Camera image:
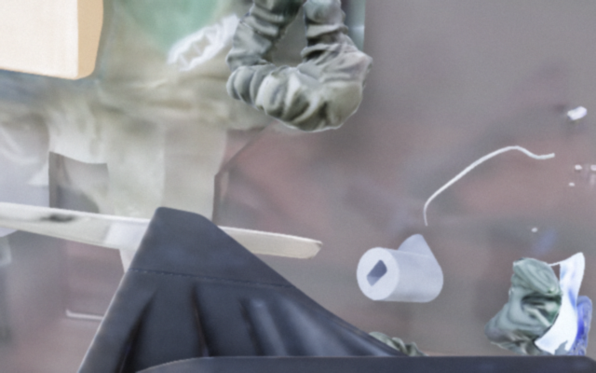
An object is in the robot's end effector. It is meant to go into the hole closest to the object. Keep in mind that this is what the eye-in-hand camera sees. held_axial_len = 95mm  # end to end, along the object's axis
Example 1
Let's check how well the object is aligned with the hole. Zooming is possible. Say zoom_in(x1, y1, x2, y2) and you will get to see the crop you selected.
zoom_in(240, 140, 430, 330)
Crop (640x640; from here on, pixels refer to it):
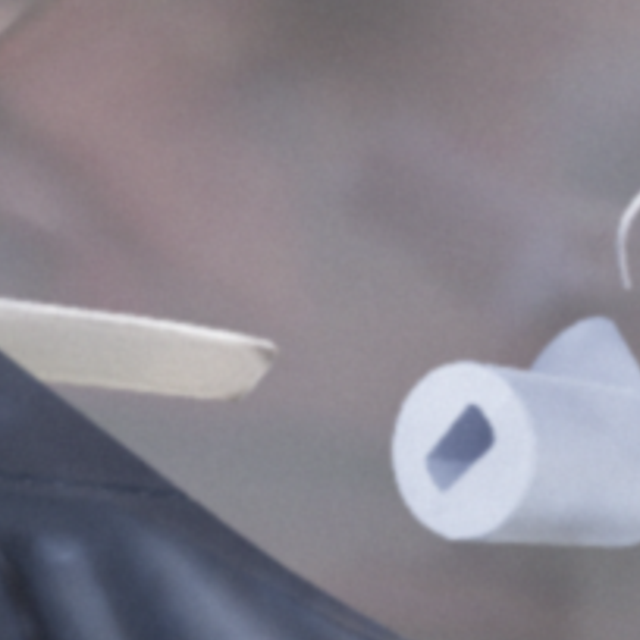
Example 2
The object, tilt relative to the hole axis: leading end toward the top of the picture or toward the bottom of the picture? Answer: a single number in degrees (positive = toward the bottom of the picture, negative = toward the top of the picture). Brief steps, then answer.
Leading end at x=266, y=370
20 mm back along its center line: x=85, y=350
If it were straight, that would be at x=85, y=344
The difference has a component of 6.2 px toward the bottom of the picture
At about 12.81 px/mm, that's 6.2 / 12.81 = 0.5 mm
Its rear end leans asin(0.5 / 20) = 1° that way, so its leading end points toward the top of the picture
Answer: -1
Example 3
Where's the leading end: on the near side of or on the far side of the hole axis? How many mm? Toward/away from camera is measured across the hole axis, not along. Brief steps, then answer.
Leading end at x=266, y=370, hole at x=459, y=449
Gap along the axis ≈ 24.5 mm
Pushed straight in, it lands at x=442, y=395
Its miss has a component of 21.3 px to the far side
Scale that way ≈ 8.16 px/mm
Offset = 21.3 / 8.16 = 2.6 mm
Answer: far side, 2.6 mm
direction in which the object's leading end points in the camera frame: [0.74, 0.18, 0.65]
